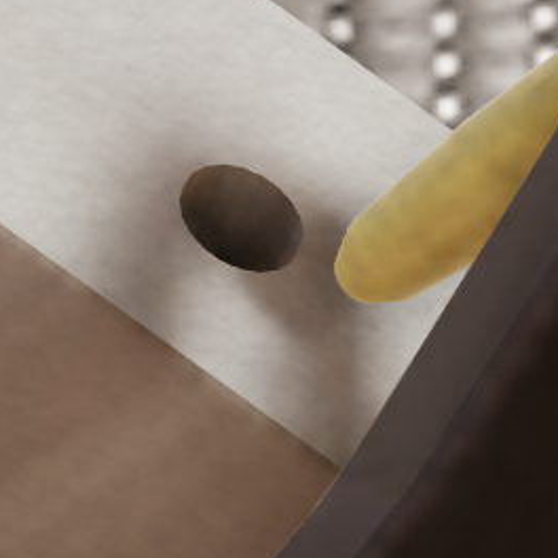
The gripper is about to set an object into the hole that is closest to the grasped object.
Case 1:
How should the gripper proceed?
Tilt the object's tail end 13 deg left and 7 deg away from the camera, pivoting on its leading end. Shift the object 7 mm left and 5 mm away from the camera. Then guide it straight in.
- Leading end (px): (359, 276)
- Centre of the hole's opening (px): (242, 217)
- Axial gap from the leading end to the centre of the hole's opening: 6 mm
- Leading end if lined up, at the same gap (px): (274, 154)
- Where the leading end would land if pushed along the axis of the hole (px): (323, 337)
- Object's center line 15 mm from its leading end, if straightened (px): (453, 115)
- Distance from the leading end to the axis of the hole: 8 mm
